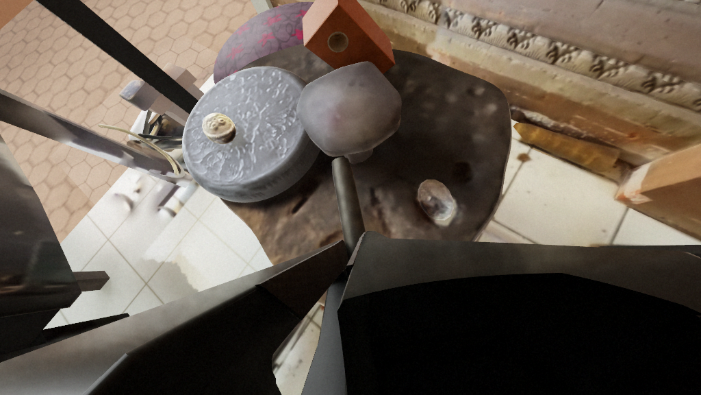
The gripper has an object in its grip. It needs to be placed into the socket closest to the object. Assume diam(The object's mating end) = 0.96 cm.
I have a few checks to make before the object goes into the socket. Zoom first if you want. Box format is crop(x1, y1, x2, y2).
crop(120, 0, 440, 320)
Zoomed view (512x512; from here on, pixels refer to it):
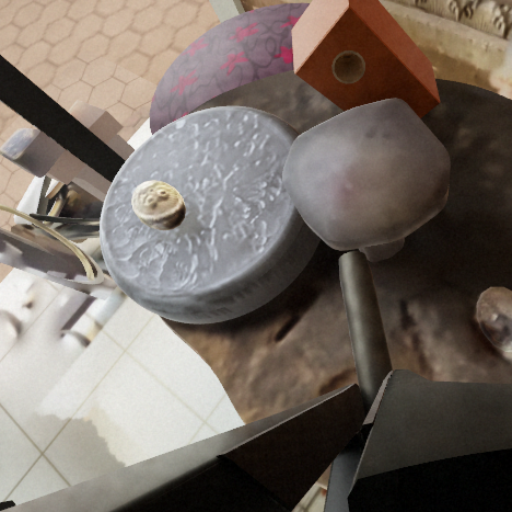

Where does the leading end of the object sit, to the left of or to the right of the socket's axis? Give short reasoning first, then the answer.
Leading end at [352, 258], socket at [348, 67]
Gap along the axis ≈ 76.7 mm
Pushed straight in, it lands at [332, 70]
Its miss has a component of 16.7 px to the left
Scale that way ≈ 2.72 px/mm
Offset = 16.7 / 2.72 = 6.1 mm
=> Left

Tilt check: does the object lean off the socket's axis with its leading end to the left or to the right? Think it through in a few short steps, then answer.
Leading end at [352, 258]
30 mm back along its center line: [371, 353]
If it were straight, that would be at [362, 356]
The difference has a component of 8.6 px to the right
At about 3.64 px/mm, that's 8.6 / 3.64 = 2.4 mm
Its tail end leans asin(2.4 / 30) = 5° that way, so its leading end points to the left
=> Left

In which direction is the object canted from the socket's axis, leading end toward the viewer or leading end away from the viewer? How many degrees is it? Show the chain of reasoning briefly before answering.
If it were straight, the object would be seen about 63° from end-on
It's seen about 60° from end-on
Its tail end leans 63 - 60 = 3° toward the viewer, so its leading end points away from the viewer
=> Away, 3 degrees

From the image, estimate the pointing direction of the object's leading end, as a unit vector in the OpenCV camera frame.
[-0.19, -0.92, 0.34]

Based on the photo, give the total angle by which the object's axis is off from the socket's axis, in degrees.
5 degrees
